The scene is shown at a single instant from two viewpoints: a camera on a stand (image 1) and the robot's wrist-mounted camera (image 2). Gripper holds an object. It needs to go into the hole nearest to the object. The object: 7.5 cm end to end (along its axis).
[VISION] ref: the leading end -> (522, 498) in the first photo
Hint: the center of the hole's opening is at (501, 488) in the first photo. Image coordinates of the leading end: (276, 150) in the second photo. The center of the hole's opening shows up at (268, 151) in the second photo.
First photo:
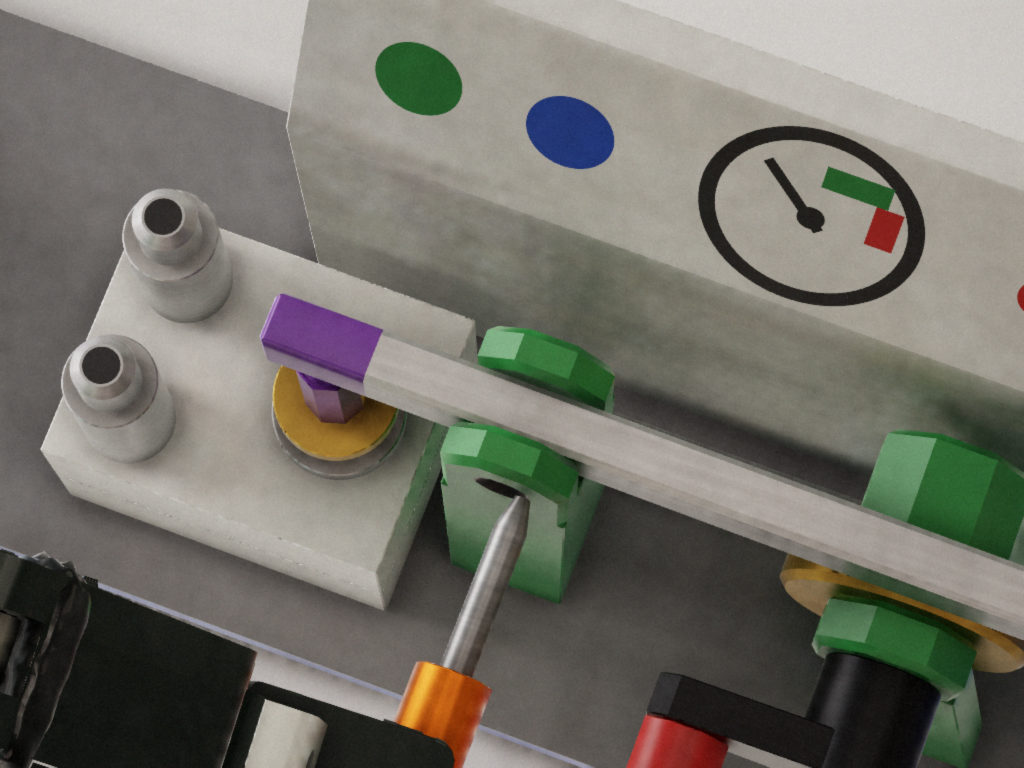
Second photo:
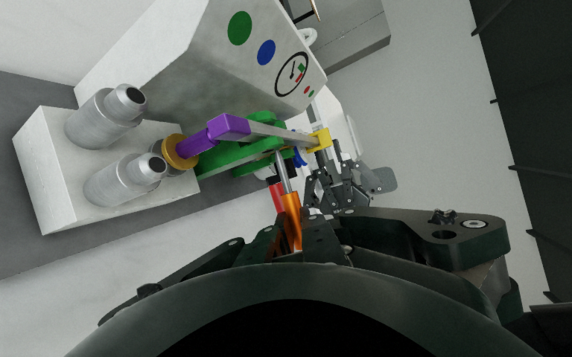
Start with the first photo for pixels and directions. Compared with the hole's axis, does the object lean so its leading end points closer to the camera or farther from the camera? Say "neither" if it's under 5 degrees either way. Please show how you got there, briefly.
If it were straight, the object would be seen about 79° from end-on
It's seen about 81° from end-on
Its back end leans 81 - 79 = 2° farther from the camera, so its leading end points closer to the camera
=> neither
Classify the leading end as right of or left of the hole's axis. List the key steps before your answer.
Leading end at (522, 498), hole at (501, 488)
Gap along the axis ≈ 1.2 mm
Pushed straight in, it lands at (525, 492)
Its miss has a component of 23.3 px right
Scale that way ≈ 5.71 px/mm
Offset = 23.3 / 5.71 = 4.1 mm
=> Right
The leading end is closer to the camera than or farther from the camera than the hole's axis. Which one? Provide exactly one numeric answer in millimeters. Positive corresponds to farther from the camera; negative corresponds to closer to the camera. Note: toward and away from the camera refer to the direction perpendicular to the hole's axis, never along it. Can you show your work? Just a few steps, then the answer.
The first photo: leading end at (522, 498), hole at (501, 488)
The second photo: leading end at (276, 150), hole at (268, 151)
Let g be the gap along the axis, d the offset away from the first photo's camera, and s the offset to the right in the first photo
s ≈ 4.1 mm
In the first photo it looks 0.3 mm out along the axis: 0.98 g + 0.19 d = 0.3
In the second photo it looks 6.1 mm across the axis (right is positive): -0.92 d + 0.39 s = 6.1
Solving: g = 1.3 mm, d = -4.9 mm
=> -4.9
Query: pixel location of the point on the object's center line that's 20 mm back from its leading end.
(481, 604)
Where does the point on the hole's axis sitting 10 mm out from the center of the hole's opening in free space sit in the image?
(481, 541)
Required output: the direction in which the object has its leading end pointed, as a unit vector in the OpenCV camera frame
[0.36, -0.91, 0.20]
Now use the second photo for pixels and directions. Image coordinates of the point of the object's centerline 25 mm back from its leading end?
(285, 182)
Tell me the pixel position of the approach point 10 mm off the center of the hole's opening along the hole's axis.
(272, 164)
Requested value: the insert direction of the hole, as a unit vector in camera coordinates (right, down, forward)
[-0.29, -0.96, 0.00]
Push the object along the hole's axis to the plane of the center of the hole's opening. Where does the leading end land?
(276, 149)
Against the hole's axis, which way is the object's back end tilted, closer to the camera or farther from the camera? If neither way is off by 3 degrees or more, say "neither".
neither
